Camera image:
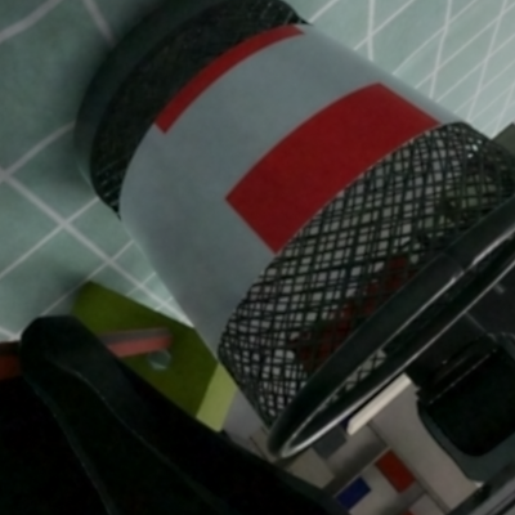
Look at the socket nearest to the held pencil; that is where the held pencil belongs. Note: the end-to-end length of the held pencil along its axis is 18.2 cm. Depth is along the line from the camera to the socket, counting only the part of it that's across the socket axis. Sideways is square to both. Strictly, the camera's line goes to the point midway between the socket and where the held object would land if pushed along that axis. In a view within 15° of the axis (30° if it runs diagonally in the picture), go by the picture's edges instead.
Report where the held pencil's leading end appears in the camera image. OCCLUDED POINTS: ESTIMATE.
(163, 338)

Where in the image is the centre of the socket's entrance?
(159, 357)

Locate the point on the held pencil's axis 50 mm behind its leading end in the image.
(106, 345)

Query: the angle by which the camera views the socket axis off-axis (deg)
19 degrees

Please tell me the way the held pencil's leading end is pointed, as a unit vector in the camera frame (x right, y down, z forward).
[0.35, 0.25, 0.90]

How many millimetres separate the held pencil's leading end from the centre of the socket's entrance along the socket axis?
3.5 mm

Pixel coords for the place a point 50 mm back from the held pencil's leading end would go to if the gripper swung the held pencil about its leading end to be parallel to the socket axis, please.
(113, 306)

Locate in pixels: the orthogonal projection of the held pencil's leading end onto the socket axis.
(156, 356)

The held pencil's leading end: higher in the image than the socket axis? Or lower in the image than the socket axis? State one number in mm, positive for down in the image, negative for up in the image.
-6.7

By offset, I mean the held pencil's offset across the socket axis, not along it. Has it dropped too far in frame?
No

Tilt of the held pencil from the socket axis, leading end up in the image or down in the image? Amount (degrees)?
up, 12 degrees

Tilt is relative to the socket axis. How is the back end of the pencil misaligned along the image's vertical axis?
Tilted down
